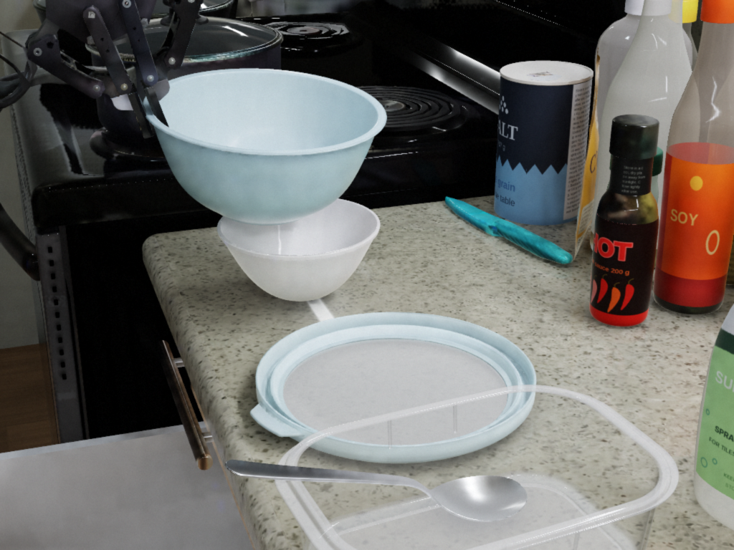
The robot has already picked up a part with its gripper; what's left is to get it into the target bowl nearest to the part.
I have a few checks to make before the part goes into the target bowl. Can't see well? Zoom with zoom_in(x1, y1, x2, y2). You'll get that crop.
zoom_in(40, 10, 380, 350)
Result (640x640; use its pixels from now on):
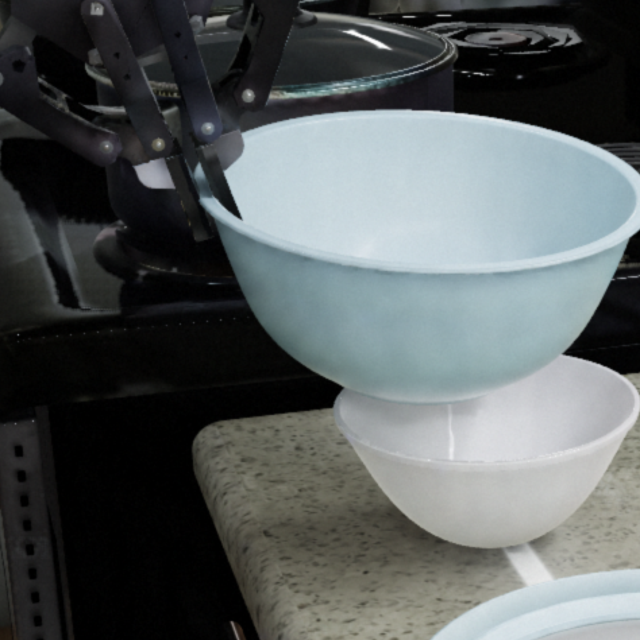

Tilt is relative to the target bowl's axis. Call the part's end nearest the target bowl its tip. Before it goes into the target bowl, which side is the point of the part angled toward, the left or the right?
It's angled toward the left.

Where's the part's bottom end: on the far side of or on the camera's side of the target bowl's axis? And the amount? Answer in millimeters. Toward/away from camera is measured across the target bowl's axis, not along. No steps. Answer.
18.3 mm to the far side

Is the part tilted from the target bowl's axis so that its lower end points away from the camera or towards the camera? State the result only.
away

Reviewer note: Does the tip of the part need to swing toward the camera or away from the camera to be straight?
The tip needs to swing 5° toward the camera.

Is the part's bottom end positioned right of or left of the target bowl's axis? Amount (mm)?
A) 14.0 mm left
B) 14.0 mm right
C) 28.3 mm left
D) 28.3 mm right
C
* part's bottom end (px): (418, 364)
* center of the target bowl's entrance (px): (487, 405)
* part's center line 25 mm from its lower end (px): (420, 310)
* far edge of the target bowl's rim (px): (483, 356)
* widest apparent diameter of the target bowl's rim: 289 px
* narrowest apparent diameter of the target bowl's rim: 103 px
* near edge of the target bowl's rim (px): (491, 460)
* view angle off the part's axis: 65°
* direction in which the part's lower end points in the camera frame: [-0.08, 0.88, 0.47]
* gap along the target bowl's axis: 12.4 mm
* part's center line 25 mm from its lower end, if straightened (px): (416, 308)
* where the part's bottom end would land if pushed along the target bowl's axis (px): (419, 391)
